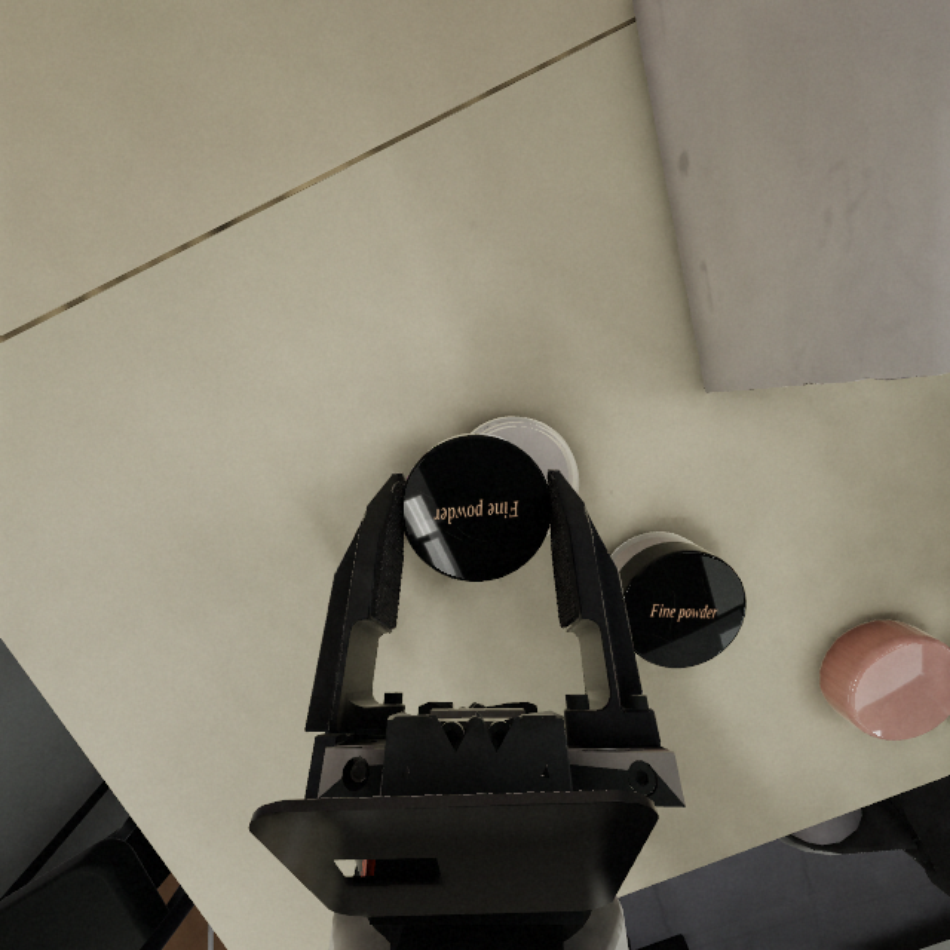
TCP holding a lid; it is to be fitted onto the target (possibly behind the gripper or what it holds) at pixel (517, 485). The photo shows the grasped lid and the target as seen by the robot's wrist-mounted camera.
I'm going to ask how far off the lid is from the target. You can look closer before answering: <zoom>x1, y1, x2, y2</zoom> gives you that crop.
<zoom>260, 310, 620, 670</zoom>
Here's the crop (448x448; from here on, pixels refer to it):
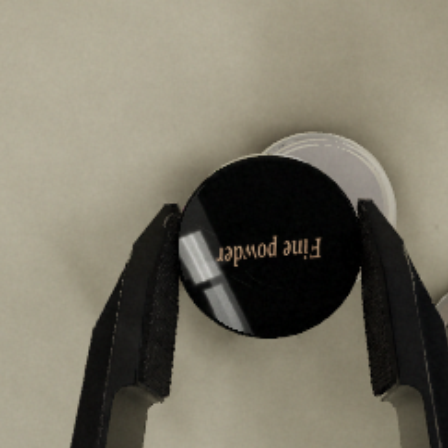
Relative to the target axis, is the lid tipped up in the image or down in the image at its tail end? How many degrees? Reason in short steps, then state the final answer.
Leading end at [268, 240]
10 mm back along its center line: [268, 249]
If it were straight, that would be at [268, 249]
The difference has a component of 0.2 px up in the image
At about 3.5 px/mm, that's 0.2 / 3.5 = 0.1 mm
Its tail end leans asin(0.1 / 10) = 1° that way, so its leading end points down in the image
Final answer: 1° up
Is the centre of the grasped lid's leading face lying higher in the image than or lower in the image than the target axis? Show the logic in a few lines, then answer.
Leading end at [268, 240], target at [320, 218]
Gap along the axis ≈ 5.8 mm
Pushed straight on, it lands at [267, 236]
Its miss has a component of 17.8 px down in the image
Scale that way ≈ 3.15 px/mm
Offset = 17.8 / 3.15 = 5.7 mm
Final answer: lower
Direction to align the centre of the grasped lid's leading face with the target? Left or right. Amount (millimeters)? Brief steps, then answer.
Leading end at [268, 240], target at [320, 218]
Gap along the axis ≈ 5.8 mm
Pushed straight on, it lands at [267, 236]
Its miss has a component of 51.9 px left
Scale that way ≈ 3.21 px/mm
Offset = 51.9 / 3.21 = 16.2 mm
Final answer: 16.2 mm right
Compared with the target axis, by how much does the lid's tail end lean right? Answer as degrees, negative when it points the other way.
0
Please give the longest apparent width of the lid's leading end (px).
174
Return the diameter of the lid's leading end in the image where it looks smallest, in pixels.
169
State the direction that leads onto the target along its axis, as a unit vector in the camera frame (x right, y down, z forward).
[-0.02, -0.17, 0.99]
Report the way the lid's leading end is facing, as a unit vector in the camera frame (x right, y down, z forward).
[-0.01, -0.16, 0.99]
